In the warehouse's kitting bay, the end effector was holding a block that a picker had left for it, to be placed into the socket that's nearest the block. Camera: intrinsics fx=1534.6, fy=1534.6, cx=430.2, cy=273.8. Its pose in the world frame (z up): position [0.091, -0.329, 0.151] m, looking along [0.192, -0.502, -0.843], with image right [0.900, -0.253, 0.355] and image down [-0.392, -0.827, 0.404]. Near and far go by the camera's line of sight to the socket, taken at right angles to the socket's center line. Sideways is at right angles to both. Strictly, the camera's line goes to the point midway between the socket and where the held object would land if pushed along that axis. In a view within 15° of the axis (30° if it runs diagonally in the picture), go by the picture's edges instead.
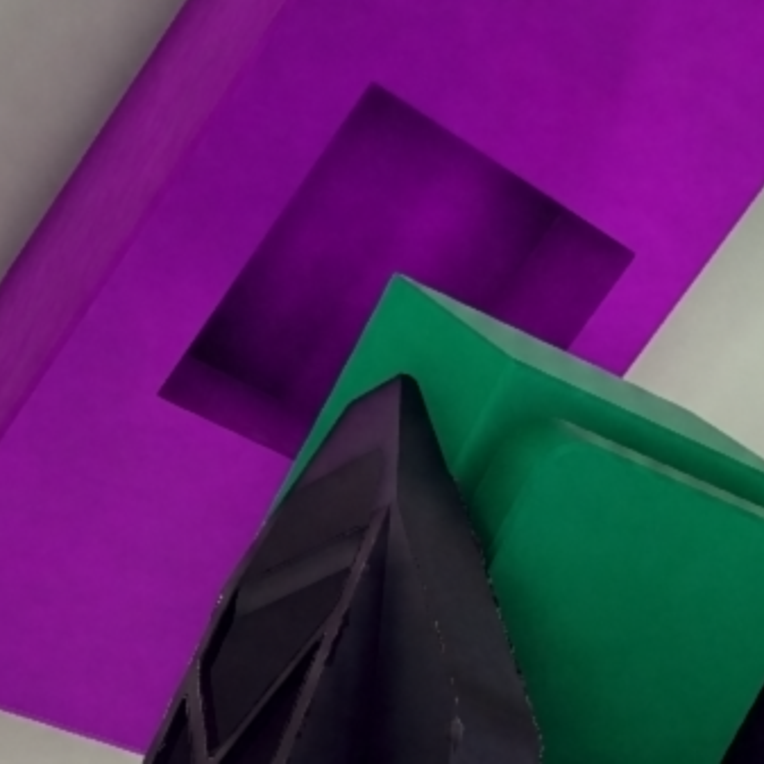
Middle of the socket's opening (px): [406, 321]
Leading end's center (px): [459, 518]
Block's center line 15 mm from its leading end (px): [551, 610]
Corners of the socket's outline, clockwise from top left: [371, 80], [637, 254], [436, 527], [155, 395]
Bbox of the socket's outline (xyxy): [155, 80, 637, 527]
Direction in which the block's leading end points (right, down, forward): [-0.41, -0.29, 0.86]
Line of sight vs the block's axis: 37°
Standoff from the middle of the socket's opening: 19.2 mm
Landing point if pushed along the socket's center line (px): [379, 402]
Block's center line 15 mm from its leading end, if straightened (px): [538, 633]
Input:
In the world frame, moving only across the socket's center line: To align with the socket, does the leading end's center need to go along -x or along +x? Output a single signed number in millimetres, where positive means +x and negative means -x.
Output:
4.6
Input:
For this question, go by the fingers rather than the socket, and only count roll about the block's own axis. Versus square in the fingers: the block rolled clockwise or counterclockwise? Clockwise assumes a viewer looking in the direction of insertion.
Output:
Counterclockwise
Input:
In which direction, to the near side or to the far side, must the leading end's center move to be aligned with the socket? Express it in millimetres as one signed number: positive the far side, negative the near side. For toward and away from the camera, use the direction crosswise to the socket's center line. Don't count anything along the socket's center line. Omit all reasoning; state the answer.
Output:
-5.2
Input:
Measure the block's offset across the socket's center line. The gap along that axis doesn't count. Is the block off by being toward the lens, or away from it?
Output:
Away from the lens, 5.2 mm.
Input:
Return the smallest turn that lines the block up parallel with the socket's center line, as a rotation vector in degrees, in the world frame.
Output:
[5, -5, 0]
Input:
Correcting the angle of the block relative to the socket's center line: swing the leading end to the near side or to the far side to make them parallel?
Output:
Near side
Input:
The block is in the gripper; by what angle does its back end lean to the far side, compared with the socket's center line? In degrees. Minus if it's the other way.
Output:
-4
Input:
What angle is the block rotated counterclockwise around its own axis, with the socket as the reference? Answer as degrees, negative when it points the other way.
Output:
4
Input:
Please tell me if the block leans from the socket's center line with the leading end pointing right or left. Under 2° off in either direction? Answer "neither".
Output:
Left
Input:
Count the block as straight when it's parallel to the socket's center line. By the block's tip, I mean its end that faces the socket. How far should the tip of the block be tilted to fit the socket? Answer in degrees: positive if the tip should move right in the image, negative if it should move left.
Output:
+6°
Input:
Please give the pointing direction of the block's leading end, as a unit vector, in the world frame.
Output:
[-0.09, -0.09, -0.99]
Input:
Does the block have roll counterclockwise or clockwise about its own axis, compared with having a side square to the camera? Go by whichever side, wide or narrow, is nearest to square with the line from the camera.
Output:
Counterclockwise
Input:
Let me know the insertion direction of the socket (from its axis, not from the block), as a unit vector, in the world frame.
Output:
[0.00, 0.00, -1.00]
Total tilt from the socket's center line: 7°
